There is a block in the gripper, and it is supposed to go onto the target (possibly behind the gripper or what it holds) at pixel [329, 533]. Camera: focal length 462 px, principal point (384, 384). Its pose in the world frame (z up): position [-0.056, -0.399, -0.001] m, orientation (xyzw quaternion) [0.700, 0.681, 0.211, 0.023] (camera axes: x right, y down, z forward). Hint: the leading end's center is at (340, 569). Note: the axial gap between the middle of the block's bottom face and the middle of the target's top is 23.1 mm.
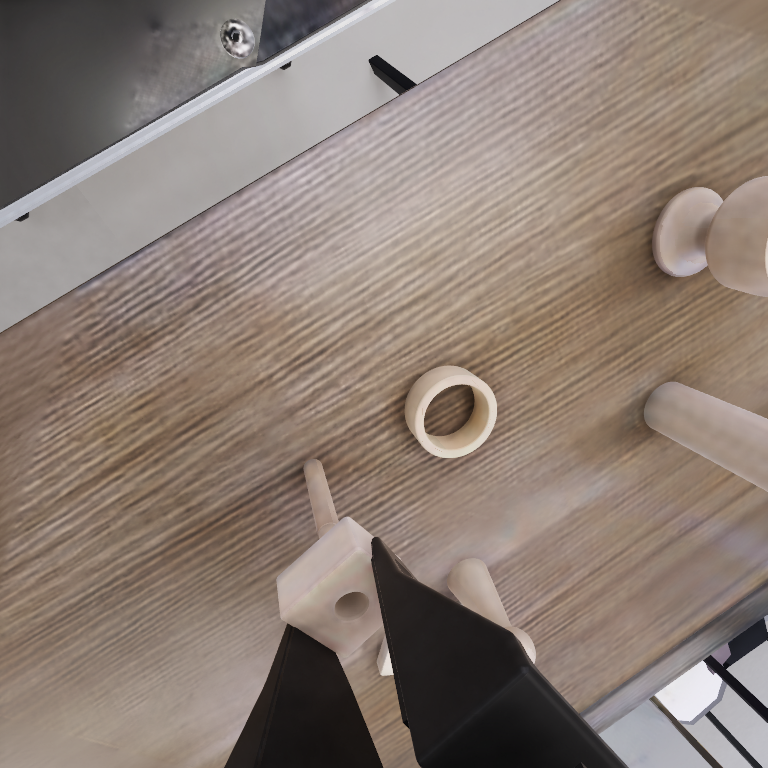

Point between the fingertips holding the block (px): (350, 583)
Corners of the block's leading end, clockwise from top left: (273, 579), (346, 513), (402, 559), (335, 620)
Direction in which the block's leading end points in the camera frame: [-0.29, -0.33, 0.90]
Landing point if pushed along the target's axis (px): (329, 525)

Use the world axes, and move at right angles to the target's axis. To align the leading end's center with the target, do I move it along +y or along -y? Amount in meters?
0.0000 m

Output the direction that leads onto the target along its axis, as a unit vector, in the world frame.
[0.00, 0.00, -1.00]

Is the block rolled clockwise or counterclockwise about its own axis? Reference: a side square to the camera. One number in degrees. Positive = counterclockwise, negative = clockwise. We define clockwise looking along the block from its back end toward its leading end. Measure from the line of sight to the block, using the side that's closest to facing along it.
29

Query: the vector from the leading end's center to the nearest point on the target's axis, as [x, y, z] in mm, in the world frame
[3.4, 0.0, 0.0]

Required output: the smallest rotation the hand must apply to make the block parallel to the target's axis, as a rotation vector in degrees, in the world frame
[1, -1, 0]

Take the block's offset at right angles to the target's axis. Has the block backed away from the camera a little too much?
No

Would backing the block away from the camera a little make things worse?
No

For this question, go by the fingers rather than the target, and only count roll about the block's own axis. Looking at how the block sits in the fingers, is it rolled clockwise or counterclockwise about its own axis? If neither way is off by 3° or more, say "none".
none
